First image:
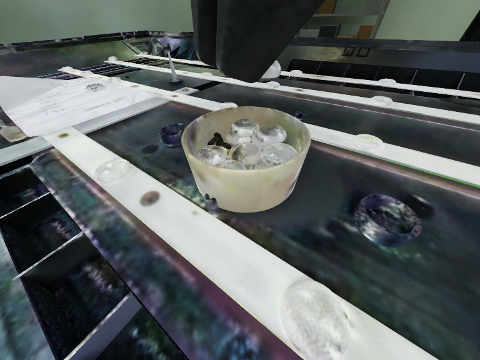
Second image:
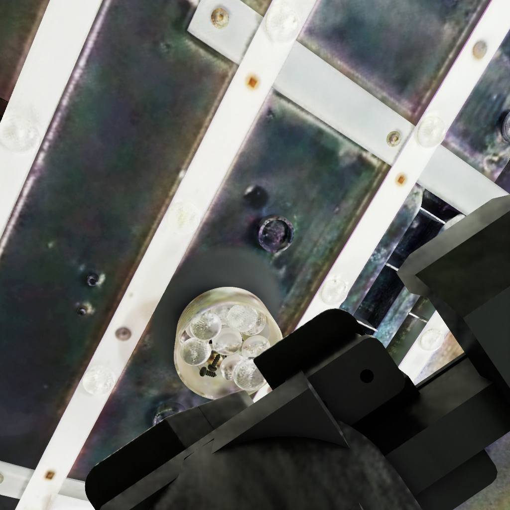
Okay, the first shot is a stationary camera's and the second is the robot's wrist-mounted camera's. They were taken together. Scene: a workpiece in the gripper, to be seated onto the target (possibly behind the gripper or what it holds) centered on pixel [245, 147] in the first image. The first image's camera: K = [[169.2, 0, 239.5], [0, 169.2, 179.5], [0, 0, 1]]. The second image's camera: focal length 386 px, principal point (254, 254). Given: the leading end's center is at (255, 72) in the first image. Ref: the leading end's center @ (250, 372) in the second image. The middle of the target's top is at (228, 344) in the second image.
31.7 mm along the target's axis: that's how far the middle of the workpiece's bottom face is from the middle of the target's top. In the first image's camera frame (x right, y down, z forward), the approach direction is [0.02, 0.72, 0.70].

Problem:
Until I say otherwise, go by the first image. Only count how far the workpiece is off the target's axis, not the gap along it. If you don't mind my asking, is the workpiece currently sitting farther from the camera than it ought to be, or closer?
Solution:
closer

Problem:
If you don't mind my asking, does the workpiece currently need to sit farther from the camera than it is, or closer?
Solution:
farther
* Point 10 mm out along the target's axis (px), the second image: (230, 355)
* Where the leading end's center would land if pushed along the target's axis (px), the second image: (239, 337)
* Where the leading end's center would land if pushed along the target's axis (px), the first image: (252, 155)

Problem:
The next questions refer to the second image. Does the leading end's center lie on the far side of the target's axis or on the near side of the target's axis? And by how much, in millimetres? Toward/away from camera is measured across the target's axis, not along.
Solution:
Near side, 2.3 mm
